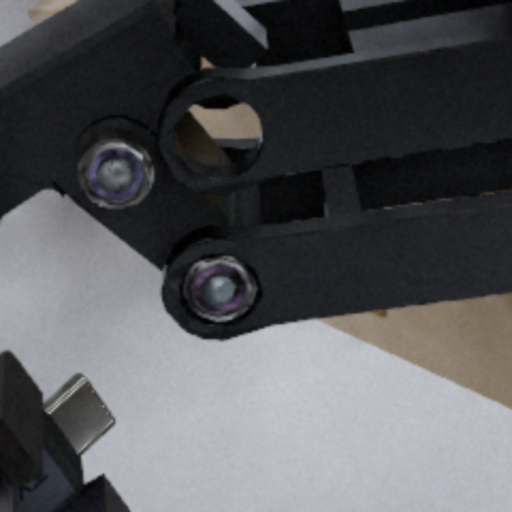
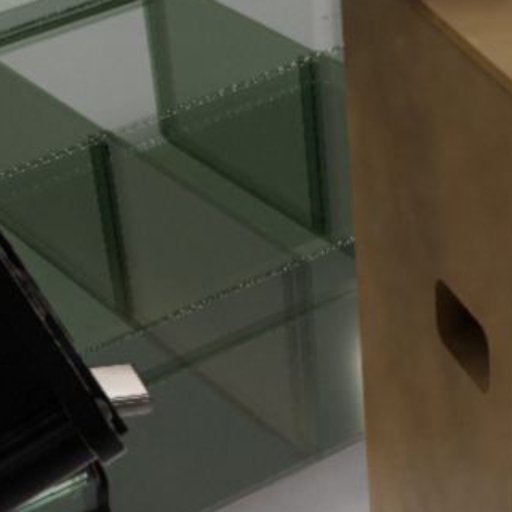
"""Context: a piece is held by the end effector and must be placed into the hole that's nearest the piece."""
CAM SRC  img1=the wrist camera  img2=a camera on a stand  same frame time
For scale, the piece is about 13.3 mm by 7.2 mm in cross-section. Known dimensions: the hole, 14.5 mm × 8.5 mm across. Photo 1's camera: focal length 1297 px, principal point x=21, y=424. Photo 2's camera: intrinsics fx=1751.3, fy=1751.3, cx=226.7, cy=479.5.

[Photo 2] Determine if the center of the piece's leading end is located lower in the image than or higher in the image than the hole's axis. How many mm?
higher, 3.2 mm
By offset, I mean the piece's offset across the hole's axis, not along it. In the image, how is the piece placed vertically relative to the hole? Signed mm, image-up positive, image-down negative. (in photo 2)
+3.2 mm
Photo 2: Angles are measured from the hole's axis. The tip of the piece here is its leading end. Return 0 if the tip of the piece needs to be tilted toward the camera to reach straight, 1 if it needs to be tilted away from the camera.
0
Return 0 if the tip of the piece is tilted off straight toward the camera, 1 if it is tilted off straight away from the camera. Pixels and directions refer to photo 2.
1
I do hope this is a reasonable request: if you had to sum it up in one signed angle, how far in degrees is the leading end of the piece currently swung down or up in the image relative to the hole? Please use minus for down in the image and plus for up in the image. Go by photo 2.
-7°
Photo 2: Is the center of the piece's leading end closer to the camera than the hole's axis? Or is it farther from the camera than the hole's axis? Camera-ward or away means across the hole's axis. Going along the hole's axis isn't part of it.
farther
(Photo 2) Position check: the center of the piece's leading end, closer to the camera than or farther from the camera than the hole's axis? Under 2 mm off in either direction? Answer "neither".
farther
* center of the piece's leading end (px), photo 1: x=97, y=397
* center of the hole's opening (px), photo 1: x=350, y=266
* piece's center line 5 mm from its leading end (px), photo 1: x=67, y=425
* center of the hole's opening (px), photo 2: x=461, y=335
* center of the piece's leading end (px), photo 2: x=141, y=387
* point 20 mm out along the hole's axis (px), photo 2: x=289, y=379
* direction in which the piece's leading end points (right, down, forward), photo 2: [0.93, -0.13, 0.34]
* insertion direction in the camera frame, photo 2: [0.95, -0.25, 0.19]
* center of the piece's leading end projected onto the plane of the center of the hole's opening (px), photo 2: x=442, y=310
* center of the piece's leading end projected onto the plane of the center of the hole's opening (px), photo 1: x=334, y=231
